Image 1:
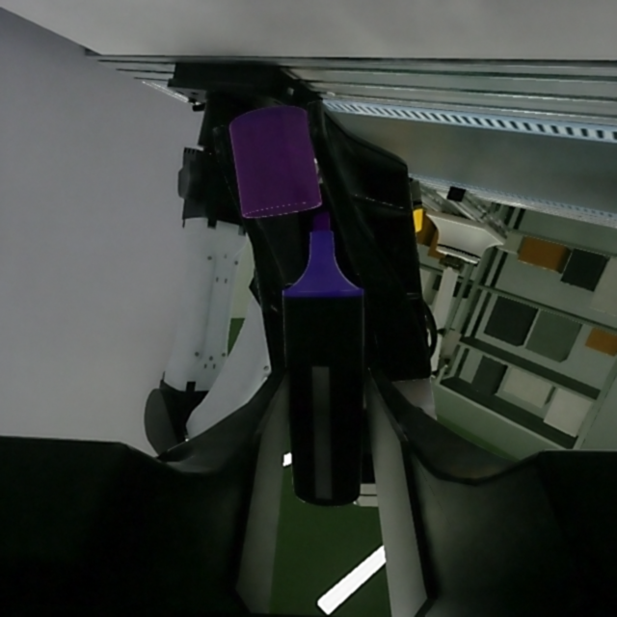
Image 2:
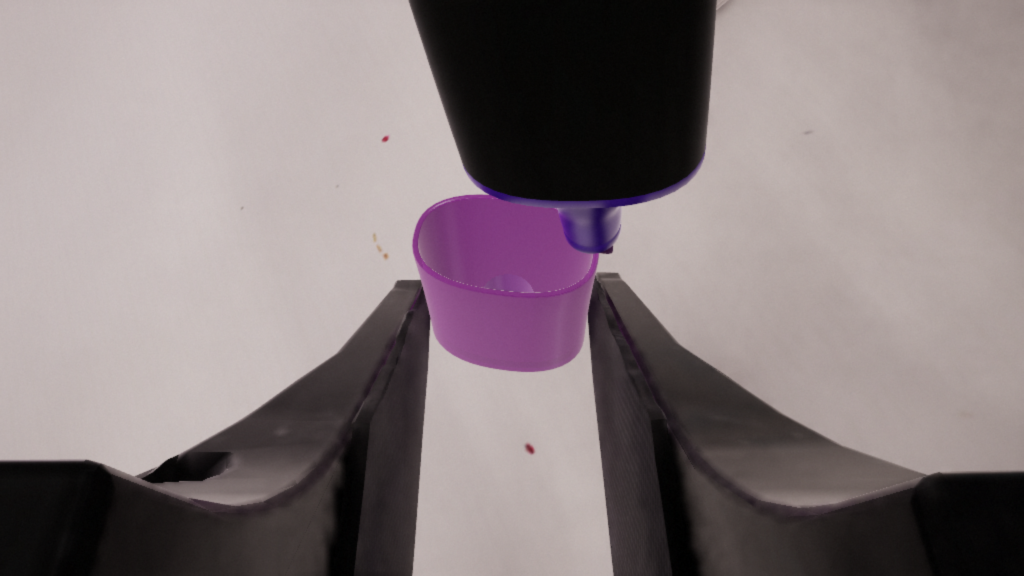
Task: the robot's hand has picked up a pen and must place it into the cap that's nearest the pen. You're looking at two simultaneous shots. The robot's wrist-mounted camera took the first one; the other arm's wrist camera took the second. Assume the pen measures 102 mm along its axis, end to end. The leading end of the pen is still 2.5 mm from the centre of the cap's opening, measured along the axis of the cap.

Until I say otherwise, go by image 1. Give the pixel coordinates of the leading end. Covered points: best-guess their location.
(321, 211)

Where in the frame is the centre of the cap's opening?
(282, 210)

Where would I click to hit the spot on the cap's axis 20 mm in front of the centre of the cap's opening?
(291, 269)

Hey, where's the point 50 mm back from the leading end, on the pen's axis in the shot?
(324, 358)

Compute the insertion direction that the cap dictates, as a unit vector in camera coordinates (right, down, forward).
[-0.15, -0.99, -0.07]

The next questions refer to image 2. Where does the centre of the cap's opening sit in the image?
(505, 243)

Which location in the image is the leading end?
(596, 250)

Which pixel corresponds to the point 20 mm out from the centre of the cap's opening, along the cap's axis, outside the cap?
(502, 164)

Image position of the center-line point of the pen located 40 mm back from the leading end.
(572, 63)

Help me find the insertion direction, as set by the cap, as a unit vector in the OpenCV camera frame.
[0.01, 0.45, 0.89]

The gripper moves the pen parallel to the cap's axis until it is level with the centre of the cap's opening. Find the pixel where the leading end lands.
(595, 259)

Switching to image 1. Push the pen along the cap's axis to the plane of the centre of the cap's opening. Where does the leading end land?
(320, 203)

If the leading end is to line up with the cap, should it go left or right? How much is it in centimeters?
left, 1.30 cm

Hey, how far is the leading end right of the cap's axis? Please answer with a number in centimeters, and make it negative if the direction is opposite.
1.30

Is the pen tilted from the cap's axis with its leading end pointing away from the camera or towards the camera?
towards

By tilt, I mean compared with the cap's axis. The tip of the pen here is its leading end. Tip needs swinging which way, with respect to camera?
Away from the camera.

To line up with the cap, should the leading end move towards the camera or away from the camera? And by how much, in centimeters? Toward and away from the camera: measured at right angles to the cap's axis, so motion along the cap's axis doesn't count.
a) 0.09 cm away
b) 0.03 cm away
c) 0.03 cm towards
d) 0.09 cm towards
a

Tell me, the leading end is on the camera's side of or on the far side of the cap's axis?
camera's side

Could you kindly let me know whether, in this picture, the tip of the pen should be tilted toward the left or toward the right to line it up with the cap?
The tip should be tilted toward the left.

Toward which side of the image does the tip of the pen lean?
Right
